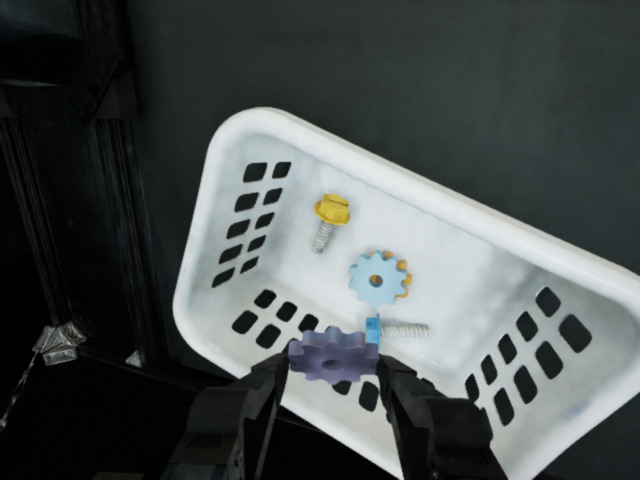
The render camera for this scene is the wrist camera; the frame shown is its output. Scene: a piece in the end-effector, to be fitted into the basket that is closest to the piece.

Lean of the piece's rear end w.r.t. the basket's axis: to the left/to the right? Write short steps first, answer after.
Leading end at (333, 350)
10 mm back along its center line: (333, 366)
If it were straight, that would be at (328, 361)
The difference has a component of 6.2 px to the right
At about 1.77 px/mm, that's 6.2 / 1.77 = 3.5 mm
Its rear end leans asin(3.5 / 10) = 20° that way, so its leading end points to the left
Answer: Right

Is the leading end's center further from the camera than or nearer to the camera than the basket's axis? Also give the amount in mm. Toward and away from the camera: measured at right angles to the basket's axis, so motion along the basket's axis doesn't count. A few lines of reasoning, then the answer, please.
Leading end at (333, 350), basket at (362, 322)
Gap along the axis ≈ 29.8 mm
Pushed straight in, it lands at (345, 323)
Its miss has a component of 8.2 px further from the camera
Scale that way ≈ 1.23 px/mm
Offset = 8.2 / 1.23 = 6.7 mm
Answer: Further, 6.7 mm

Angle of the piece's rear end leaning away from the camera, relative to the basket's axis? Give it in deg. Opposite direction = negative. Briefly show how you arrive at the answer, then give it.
Leading end at (333, 350)
10 mm back along its center line: (333, 366)
If it were straight, that would be at (328, 361)
The difference has a component of 4.3 px further from the camera
At about 1.35 px/mm, that's 4.3 / 1.35 = 3.2 mm
Its rear end leans asin(3.2 / 10) = 19° that way, so its leading end points nearer to the camera
Answer: 19
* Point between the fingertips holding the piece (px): (332, 362)
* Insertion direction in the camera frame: [0.32, -0.31, 0.90]
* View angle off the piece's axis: 62°
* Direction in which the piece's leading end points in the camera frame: [0.05, -0.68, 0.73]
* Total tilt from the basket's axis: 29°
